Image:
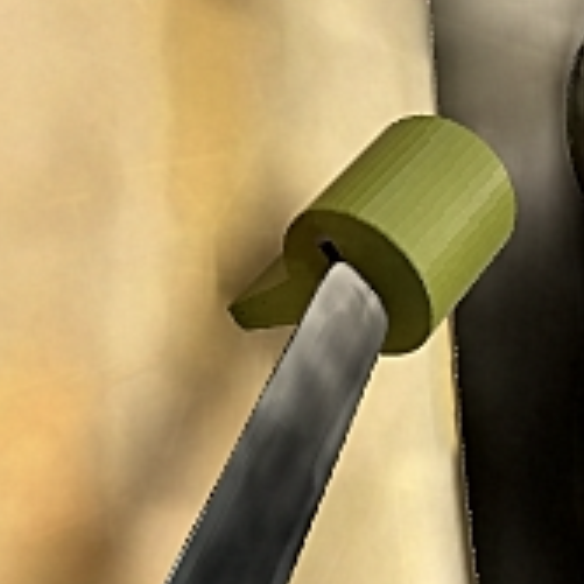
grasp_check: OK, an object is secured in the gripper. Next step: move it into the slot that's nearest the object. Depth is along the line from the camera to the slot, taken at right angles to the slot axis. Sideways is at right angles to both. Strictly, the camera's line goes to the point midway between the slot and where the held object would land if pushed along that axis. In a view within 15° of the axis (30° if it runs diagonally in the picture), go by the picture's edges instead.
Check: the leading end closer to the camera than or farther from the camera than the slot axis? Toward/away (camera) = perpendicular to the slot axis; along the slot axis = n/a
Closer
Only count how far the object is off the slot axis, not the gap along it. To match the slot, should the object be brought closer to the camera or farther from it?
Farther
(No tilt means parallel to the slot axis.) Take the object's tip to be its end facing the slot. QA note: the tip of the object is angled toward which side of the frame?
Left
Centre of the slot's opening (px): [354, 288]
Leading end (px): [365, 284]
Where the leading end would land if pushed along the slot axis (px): [371, 277]
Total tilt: 14°
